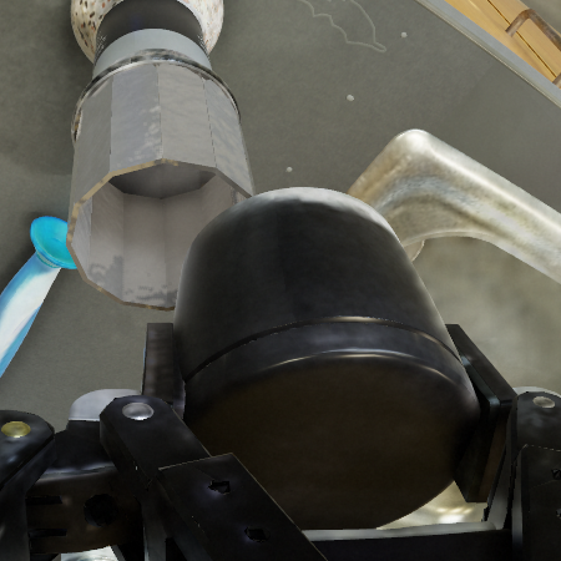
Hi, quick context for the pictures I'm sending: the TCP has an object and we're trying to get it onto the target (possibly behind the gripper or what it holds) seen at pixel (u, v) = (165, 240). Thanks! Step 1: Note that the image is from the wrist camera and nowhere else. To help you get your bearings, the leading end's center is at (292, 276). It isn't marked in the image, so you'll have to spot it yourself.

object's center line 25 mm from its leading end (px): (305, 358)
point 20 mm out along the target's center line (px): (168, 296)
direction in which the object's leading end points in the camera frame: [0.03, -0.62, 0.79]
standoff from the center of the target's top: 22.2 mm
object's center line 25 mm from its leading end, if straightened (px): (310, 360)
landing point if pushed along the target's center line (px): (277, 215)
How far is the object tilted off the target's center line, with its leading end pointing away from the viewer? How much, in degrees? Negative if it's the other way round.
2
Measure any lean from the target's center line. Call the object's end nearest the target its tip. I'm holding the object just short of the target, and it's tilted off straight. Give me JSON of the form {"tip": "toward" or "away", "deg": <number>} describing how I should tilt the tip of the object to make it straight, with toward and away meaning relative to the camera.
{"tip": "toward", "deg": 2}
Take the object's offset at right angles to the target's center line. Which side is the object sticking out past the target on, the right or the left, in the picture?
right
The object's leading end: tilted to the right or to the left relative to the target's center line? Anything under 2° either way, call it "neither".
right
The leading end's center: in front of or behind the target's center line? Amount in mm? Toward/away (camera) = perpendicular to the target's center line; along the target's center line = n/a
2.8 mm in front
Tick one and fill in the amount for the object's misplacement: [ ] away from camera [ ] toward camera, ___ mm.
Toward camera, 2.8 mm
